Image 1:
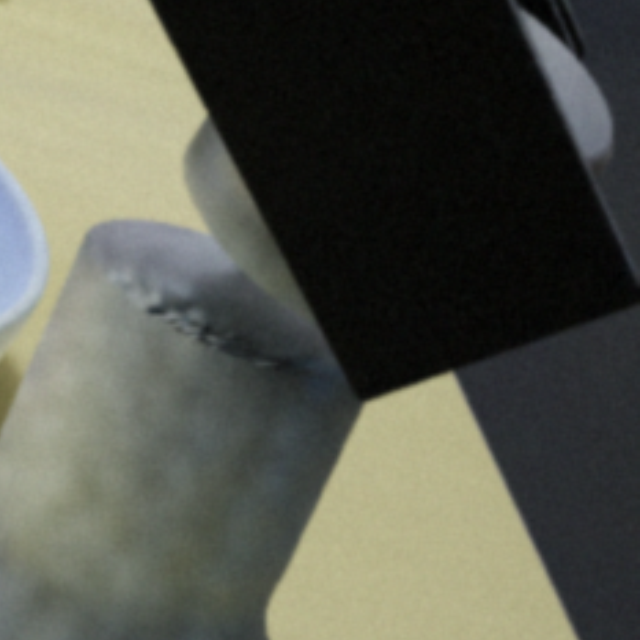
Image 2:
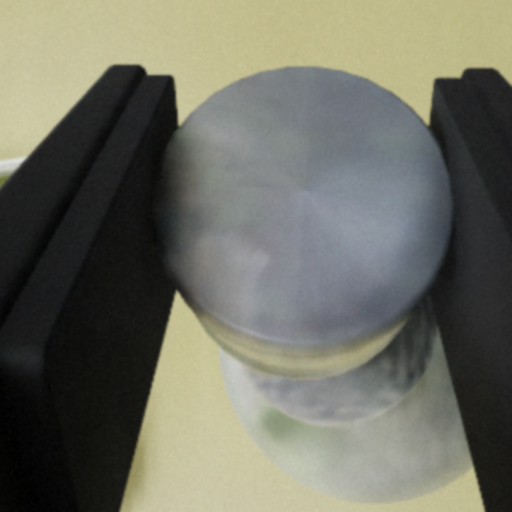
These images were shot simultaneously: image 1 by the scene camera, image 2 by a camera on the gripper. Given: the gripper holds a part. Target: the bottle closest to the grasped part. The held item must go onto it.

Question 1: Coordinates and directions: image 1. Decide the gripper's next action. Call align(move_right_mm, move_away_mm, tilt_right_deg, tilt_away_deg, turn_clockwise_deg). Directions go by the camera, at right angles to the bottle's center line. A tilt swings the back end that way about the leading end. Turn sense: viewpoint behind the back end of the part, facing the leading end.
align(-5.3, -4.2, -10, 8, 0)
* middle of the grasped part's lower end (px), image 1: [325, 249]
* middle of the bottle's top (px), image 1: [233, 298]
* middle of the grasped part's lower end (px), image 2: [302, 257]
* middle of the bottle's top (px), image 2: [330, 312]
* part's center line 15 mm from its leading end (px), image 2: [304, 216]
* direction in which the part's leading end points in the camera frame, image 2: [-0.02, 0.43, 0.90]
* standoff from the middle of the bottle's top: 5.9 mm
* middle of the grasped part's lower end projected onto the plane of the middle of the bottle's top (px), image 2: [310, 264]
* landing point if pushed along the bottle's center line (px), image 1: [297, 309]
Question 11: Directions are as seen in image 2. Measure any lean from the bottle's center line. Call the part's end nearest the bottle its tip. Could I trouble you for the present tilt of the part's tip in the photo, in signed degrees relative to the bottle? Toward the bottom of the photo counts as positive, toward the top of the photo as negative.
+7°
